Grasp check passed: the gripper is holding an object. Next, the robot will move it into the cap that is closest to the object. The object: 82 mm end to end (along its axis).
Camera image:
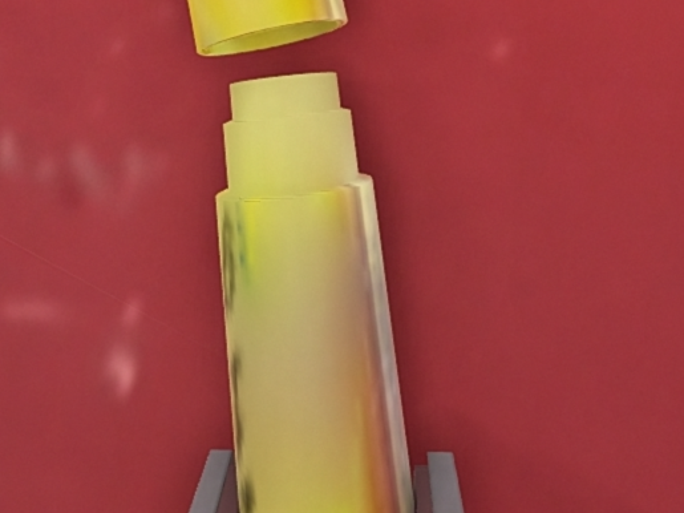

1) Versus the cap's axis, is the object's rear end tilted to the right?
no

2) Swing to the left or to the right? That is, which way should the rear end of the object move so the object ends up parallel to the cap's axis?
right

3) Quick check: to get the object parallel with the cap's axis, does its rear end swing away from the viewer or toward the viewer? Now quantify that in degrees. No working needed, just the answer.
0.0°
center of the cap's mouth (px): (273, 37)
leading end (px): (283, 79)
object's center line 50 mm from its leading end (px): (319, 429)

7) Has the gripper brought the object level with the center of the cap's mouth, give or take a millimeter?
no
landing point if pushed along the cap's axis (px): (275, 39)
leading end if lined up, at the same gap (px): (281, 78)
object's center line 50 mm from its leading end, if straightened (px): (354, 422)
